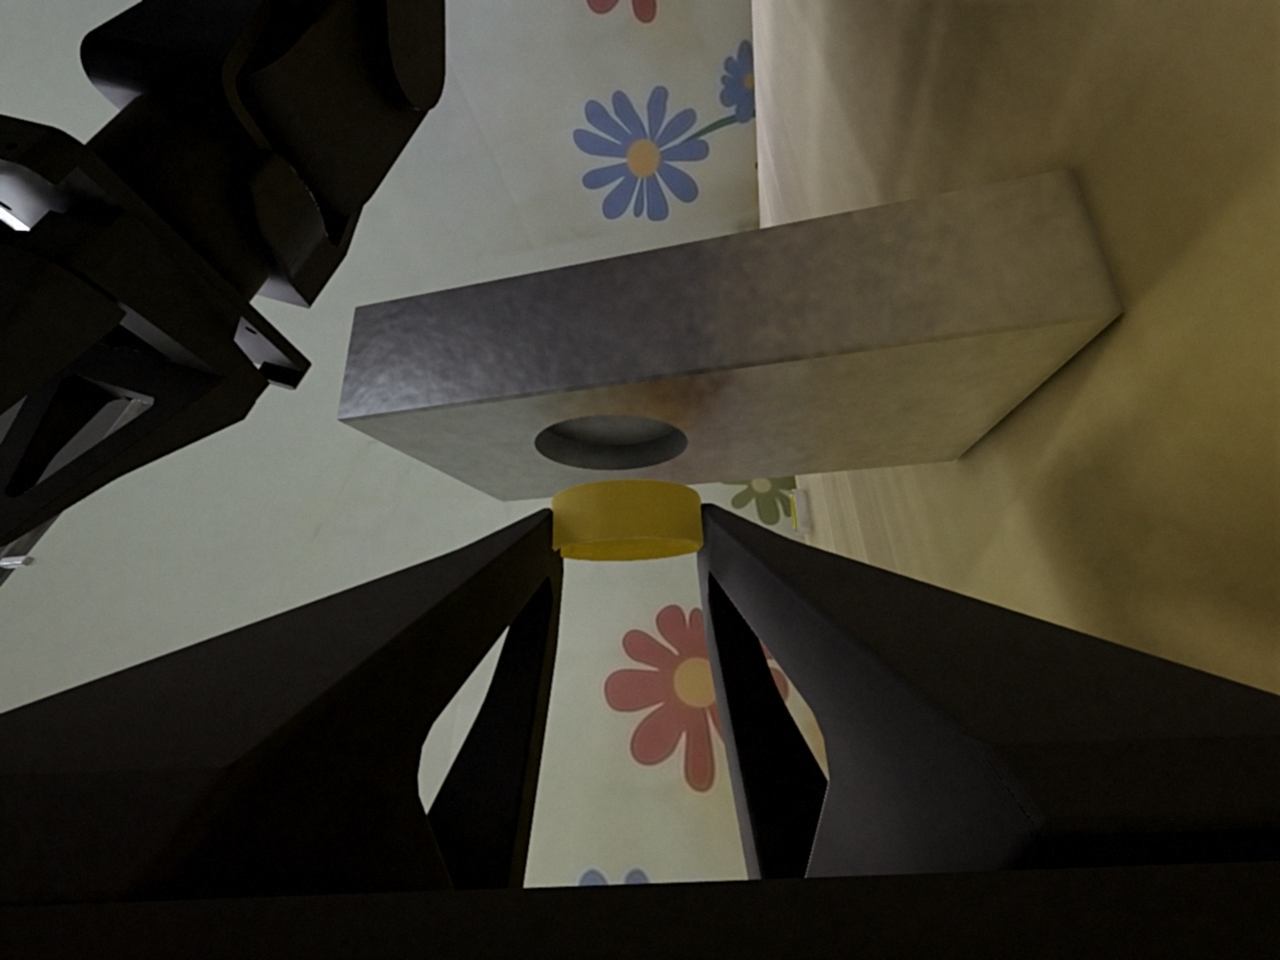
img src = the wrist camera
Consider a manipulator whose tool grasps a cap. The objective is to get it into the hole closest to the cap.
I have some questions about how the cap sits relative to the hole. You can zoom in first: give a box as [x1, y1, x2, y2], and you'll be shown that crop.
[440, 330, 750, 640]
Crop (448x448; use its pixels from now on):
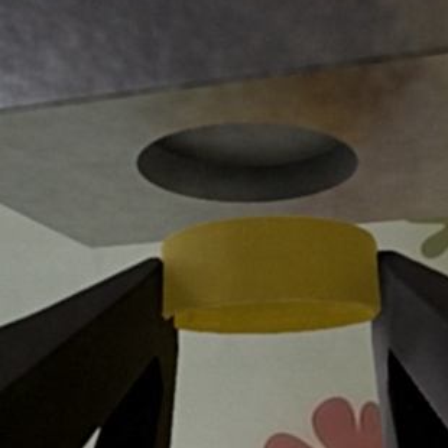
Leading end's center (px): [268, 243]
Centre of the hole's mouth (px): [248, 168]
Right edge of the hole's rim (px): [357, 167]
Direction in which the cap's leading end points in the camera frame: [-0.04, -0.96, 0.29]
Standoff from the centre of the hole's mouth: 10.3 mm
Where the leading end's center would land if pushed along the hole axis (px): [267, 172]

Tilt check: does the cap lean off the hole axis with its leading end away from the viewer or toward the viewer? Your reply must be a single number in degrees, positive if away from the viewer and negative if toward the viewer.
0

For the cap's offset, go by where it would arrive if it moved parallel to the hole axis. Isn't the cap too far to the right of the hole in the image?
Yes

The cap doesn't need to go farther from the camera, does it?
No, it doesn't.

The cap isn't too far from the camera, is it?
Yes, it is.
